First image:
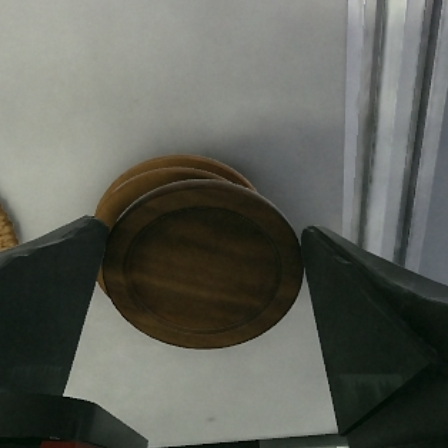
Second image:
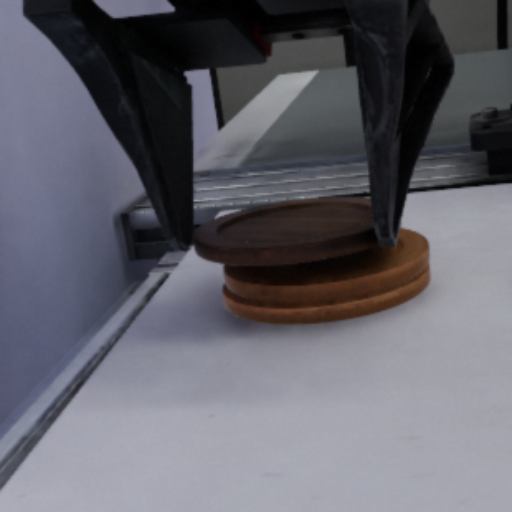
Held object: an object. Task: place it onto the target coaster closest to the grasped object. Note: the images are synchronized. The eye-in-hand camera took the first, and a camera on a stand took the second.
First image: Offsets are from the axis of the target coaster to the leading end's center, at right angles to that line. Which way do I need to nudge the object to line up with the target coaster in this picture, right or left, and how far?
Left, 11 mm

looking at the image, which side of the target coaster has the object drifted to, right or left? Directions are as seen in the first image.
right

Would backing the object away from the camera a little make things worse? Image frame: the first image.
No
